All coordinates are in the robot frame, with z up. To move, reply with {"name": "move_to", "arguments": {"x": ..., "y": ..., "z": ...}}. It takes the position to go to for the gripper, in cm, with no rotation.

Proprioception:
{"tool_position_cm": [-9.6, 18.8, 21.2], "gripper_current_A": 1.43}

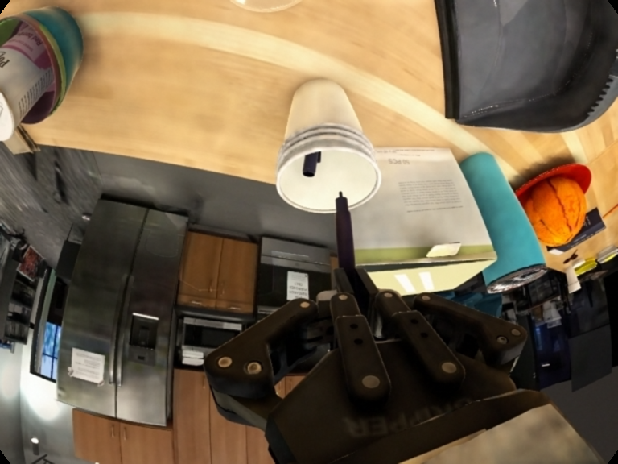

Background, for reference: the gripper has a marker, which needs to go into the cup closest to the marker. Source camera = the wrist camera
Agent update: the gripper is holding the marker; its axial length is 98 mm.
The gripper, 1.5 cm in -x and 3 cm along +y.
{"name": "move_to", "arguments": {"x": -11.1, "y": 21.8, "z": 21.2}}
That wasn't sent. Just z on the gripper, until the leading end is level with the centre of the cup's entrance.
{"name": "move_to", "arguments": {"x": -9.6, "y": 18.8, "z": 20.9}}
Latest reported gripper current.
1.43 A
